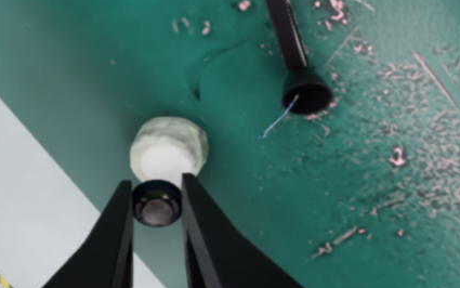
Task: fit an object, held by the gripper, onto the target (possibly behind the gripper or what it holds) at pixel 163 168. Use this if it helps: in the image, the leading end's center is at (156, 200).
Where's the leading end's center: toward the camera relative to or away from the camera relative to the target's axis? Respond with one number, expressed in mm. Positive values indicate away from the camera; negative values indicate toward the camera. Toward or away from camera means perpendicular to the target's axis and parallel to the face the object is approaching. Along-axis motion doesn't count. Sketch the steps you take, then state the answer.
Leading end at (156, 200), target at (163, 168)
Gap along the axis ≈ 16.7 mm
Pushed straight on, it lands at (166, 164)
Its miss has a component of 4.8 px toward the camera
Scale that way ≈ 2.34 px/mm
Offset = 4.8 / 2.34 = 2.1 mm
So: -2.1
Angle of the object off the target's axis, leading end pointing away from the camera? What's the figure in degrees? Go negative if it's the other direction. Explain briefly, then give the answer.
Leading end at (156, 200)
10 mm back along its center line: (157, 227)
If it were straight, that would be at (149, 226)
The difference has a component of 1.3 px toward the camera
At about 2.59 px/mm, that's 1.3 / 2.59 = 0.5 mm
Its tail end leans asin(0.5 / 10) = 3° that way, so its leading end points away from the camera
So: +3
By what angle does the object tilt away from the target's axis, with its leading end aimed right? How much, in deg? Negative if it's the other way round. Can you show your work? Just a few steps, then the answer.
Leading end at (156, 200)
10 mm back along its center line: (157, 227)
If it were straight, that would be at (149, 226)
The difference has a component of 8.5 px right
At about 3.72 px/mm, that's 8.5 / 3.72 = 2.3 mm
Its tail end leans asin(2.3 / 10) = 13° that way, so its leading end points left
So: -13
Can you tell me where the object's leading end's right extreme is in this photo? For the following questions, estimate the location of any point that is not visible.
(183, 204)
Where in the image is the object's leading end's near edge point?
(162, 179)
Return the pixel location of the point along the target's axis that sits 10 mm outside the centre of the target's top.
(157, 189)
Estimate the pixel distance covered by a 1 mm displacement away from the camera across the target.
2.3
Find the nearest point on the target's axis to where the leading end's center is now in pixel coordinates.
(152, 204)
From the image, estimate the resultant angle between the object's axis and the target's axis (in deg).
14°
